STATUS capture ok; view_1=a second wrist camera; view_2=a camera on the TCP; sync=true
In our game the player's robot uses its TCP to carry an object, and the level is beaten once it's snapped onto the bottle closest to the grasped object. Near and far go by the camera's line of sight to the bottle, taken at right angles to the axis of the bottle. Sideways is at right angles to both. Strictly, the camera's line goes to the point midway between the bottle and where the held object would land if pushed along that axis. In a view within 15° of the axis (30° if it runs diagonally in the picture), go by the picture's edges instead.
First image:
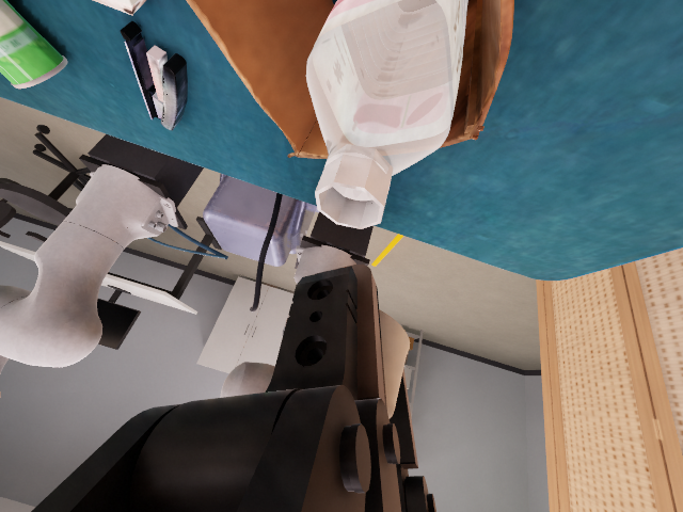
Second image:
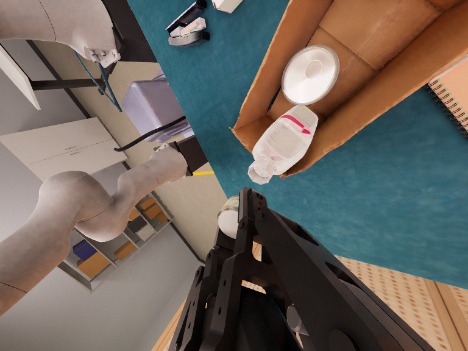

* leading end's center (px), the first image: [359, 330]
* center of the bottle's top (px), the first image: [348, 208]
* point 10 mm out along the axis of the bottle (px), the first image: [340, 231]
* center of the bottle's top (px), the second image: [258, 174]
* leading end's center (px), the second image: [241, 210]
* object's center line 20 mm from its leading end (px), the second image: [233, 223]
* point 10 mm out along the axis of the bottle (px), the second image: [254, 179]
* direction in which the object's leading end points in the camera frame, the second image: [0.35, -0.34, 0.87]
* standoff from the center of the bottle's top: 39 mm
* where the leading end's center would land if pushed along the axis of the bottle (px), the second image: [257, 186]
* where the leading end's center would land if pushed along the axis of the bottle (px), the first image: [383, 231]
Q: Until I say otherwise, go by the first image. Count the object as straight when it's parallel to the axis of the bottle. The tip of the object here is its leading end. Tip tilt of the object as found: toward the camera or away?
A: As found, the tip is tilted 16.7° away from the camera.
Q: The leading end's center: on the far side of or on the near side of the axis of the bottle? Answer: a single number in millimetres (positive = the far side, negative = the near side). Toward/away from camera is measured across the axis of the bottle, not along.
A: +8
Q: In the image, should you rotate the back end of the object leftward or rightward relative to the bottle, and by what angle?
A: Rightward, 7.6°
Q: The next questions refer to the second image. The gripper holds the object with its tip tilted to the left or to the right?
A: The tip is tilted to the left.
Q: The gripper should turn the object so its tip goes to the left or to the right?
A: So the tip goes to the right.
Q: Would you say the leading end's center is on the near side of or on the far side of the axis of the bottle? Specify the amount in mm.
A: far side, 15 mm
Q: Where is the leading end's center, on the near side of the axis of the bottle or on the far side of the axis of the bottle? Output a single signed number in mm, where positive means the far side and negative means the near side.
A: +15
